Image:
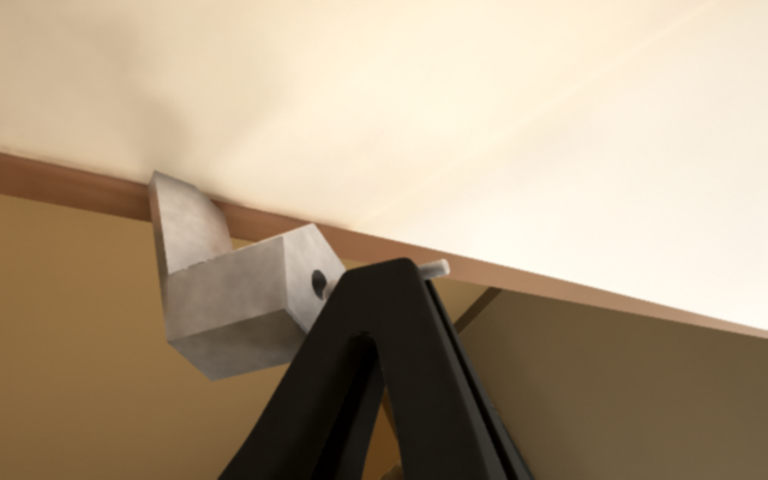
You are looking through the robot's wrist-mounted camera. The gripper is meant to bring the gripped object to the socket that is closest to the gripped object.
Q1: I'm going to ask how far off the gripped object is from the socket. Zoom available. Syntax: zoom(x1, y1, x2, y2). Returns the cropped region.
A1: zoom(220, 150, 490, 420)
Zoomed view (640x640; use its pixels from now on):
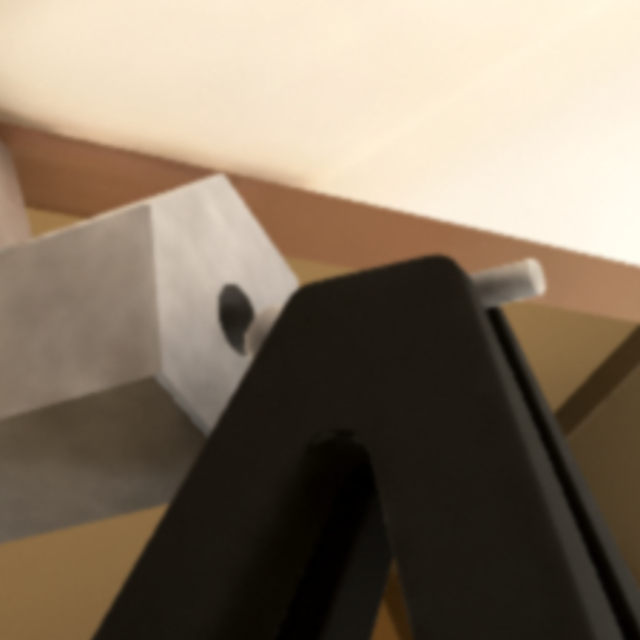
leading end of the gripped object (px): [255, 346]
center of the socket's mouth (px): [238, 319]
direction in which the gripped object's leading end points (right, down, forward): [-0.86, 0.24, 0.44]
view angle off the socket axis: 62°
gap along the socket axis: 3.2 mm
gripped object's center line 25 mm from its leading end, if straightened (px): [534, 267]
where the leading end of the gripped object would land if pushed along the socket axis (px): [223, 355]
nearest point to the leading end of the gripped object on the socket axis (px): [269, 310]

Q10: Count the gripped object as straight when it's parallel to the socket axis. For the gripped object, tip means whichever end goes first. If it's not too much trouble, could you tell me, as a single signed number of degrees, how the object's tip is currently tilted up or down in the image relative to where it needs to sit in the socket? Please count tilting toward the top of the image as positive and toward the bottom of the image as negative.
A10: +2°

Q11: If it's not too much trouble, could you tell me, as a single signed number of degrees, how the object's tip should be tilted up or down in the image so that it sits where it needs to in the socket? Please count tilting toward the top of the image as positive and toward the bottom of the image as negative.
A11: -2°

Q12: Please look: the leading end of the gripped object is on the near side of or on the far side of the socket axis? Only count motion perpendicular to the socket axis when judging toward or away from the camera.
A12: near side

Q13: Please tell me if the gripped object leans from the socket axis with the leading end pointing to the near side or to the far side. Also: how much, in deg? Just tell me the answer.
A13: far side, 6°

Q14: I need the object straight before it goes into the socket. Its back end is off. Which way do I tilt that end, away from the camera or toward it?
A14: Away from the camera.
